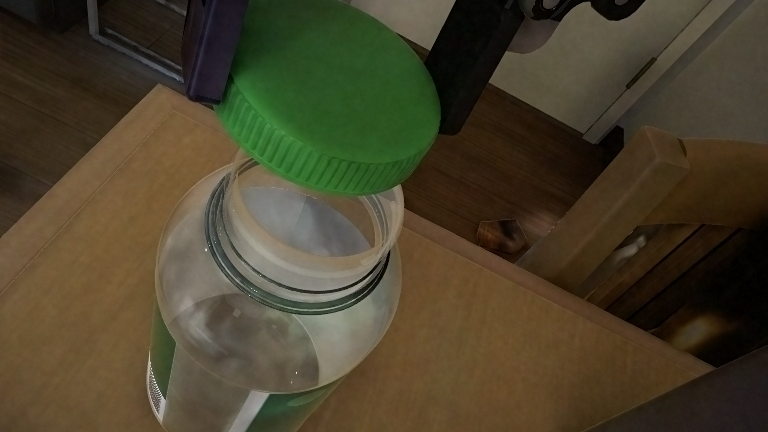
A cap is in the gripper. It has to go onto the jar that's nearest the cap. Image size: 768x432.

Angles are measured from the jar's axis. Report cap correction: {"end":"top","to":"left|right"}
{"end":"top","to":"left"}
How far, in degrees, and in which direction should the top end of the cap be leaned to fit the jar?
4° to the left
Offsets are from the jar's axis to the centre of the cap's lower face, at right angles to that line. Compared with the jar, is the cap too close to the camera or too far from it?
Too far
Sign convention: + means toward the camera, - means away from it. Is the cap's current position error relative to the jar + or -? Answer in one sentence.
The error is -.
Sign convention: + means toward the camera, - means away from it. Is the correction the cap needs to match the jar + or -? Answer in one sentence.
The correction is +.
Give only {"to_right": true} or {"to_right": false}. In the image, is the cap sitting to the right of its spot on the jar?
{"to_right": false}
